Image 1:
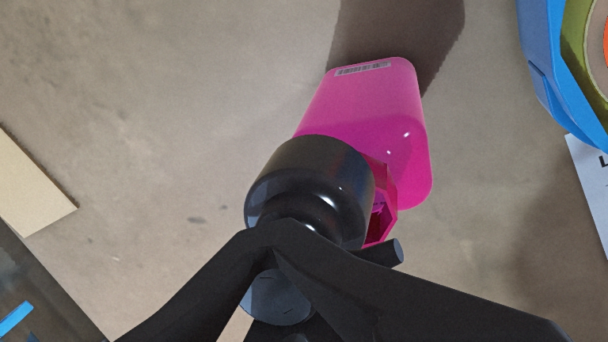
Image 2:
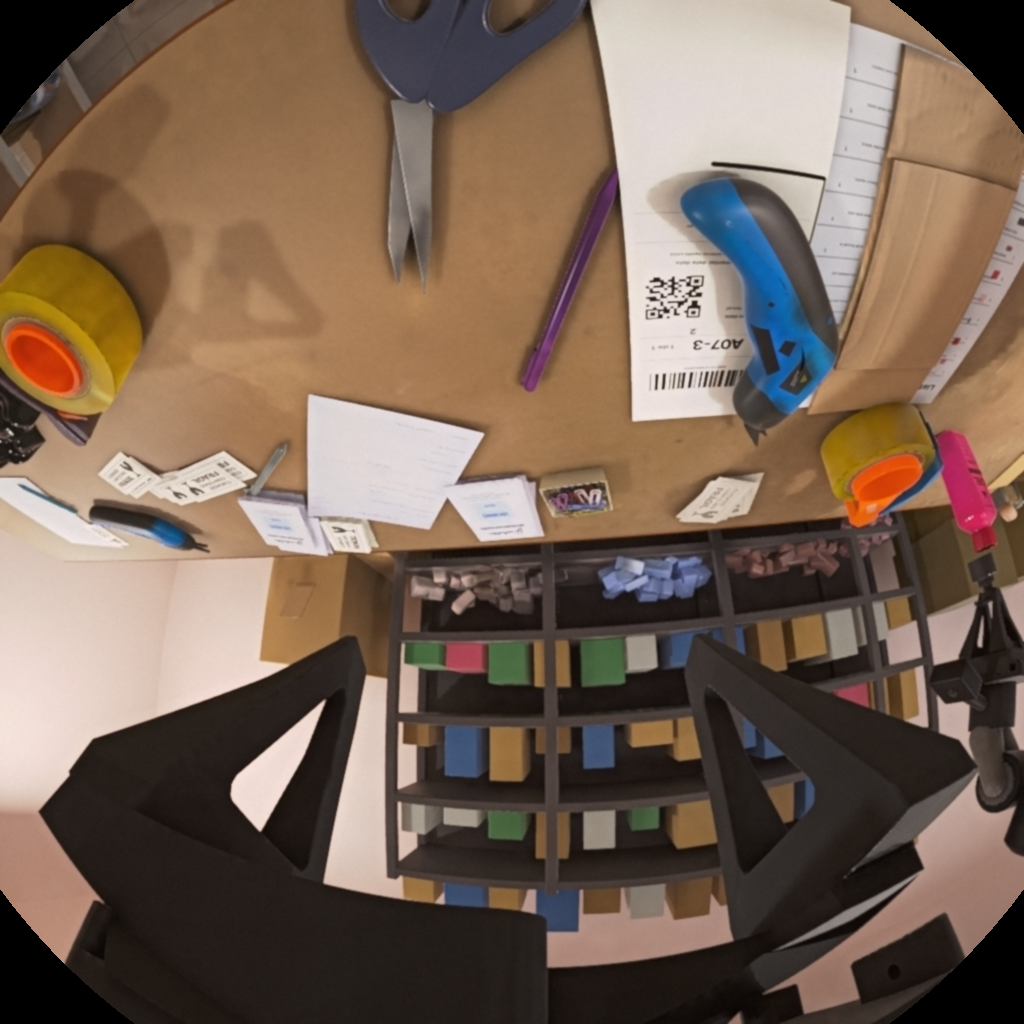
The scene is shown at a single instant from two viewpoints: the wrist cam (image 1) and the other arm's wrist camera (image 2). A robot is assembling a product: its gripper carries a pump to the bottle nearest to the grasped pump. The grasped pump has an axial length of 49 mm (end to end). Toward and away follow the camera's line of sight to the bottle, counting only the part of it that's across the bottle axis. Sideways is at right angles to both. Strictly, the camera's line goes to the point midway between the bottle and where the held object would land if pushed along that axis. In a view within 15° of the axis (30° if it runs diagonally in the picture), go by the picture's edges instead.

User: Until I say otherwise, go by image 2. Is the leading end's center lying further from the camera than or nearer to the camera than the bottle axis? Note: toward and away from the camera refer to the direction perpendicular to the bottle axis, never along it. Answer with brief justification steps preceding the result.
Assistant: Image 2: leading end at (979, 558), bottle at (986, 547)
Image 1: leading end at (319, 185), bottle at (352, 215)
Let g be the gap along the axis, d the offset away from image 2's camera, and s the offset to the right in image 2
s ≈ -11.9 mm
In image 2 it looks 7.3 mm out along the axis: 0.99 g + 0.13 d = 7.3
In image 1 it looks -11.7 mm across the axis (right is positive): -0.99 d - 0.11 s = -11.7
Solving: g = 5.6 mm, d = 13.1 mm
Answer: further
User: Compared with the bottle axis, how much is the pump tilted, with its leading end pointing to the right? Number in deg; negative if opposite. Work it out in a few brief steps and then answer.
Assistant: Leading end at (979, 558)
30 mm back along its center line: (987, 584)
If it were straight, that would be at (985, 584)
The difference has a component of 1.2 px to the right
At about 0.81 px/mm, that's 1.2 / 0.81 = 1.5 mm
Its back end leans asin(1.5 / 30) = 3° that way, so its leading end points to the left
Answer: -3
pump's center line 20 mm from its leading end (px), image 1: (303, 221)
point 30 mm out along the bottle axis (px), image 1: (344, 274)
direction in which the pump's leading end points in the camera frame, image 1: [0.25, -0.49, 0.84]
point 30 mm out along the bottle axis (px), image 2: (993, 575)
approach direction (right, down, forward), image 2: [0.00, -0.91, 0.42]
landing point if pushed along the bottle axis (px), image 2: (978, 553)
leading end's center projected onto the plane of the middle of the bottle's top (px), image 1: (321, 176)
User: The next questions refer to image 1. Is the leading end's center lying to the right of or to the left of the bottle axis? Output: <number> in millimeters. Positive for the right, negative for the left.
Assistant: -12.6
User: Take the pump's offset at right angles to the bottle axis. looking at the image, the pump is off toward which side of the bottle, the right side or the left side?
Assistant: the left side
